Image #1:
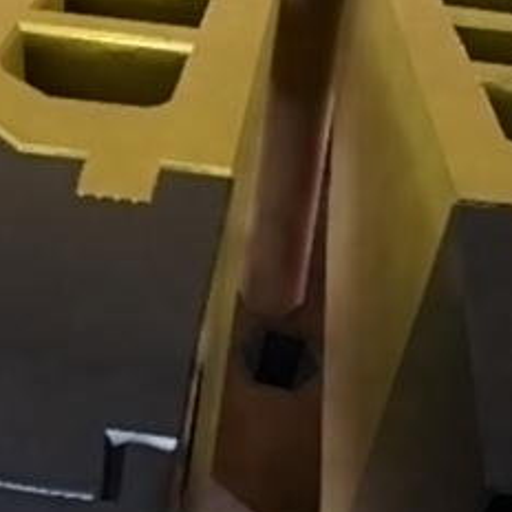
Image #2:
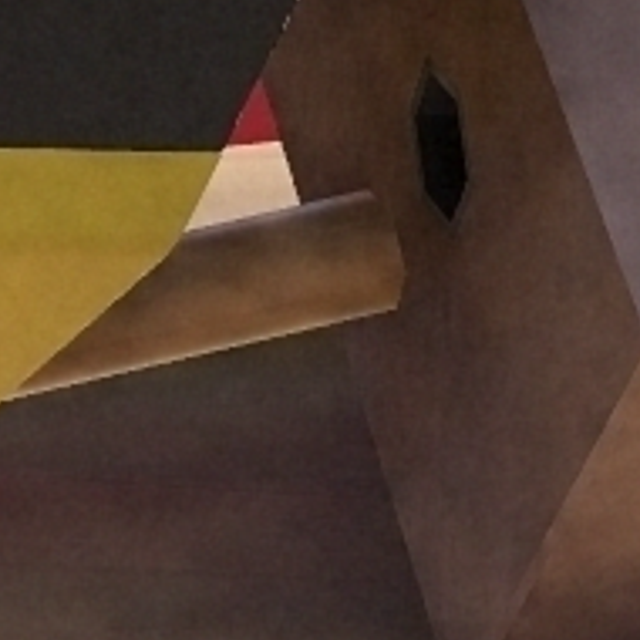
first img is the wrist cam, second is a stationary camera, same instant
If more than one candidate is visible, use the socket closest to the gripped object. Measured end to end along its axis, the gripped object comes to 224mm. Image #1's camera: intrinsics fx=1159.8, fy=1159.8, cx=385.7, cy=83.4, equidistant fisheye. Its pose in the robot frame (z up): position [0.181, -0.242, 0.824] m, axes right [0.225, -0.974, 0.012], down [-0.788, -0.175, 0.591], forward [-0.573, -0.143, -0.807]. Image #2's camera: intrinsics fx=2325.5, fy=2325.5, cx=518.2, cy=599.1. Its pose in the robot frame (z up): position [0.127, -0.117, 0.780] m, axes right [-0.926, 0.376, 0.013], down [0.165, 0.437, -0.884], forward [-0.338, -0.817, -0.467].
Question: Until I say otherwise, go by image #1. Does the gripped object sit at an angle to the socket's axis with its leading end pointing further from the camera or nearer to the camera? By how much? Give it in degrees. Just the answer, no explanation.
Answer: Nearer, 4 degrees

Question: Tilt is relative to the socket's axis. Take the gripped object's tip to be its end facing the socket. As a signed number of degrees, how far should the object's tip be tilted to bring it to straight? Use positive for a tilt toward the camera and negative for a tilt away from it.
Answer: -4°

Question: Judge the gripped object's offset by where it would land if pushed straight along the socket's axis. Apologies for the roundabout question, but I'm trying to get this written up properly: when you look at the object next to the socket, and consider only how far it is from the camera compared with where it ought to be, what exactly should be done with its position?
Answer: Move it closer to the camera

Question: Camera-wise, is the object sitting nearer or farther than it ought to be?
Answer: farther
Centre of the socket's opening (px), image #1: (280,360)
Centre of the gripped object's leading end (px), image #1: (270,295)
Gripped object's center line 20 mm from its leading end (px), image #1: (289,158)
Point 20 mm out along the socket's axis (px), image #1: (311,241)
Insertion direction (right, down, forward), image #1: [-0.23, 0.79, 0.57]
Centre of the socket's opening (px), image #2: (440,147)
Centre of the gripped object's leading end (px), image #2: (382,249)
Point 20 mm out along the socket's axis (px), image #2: (138,179)
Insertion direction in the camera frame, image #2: [0.93, -0.17, 0.34]
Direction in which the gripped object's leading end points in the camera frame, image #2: [0.90, -0.27, 0.35]
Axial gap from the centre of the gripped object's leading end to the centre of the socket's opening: 4.9 mm
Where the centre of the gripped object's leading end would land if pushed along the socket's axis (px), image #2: (453,240)
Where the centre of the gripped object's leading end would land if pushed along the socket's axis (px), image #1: (263,322)
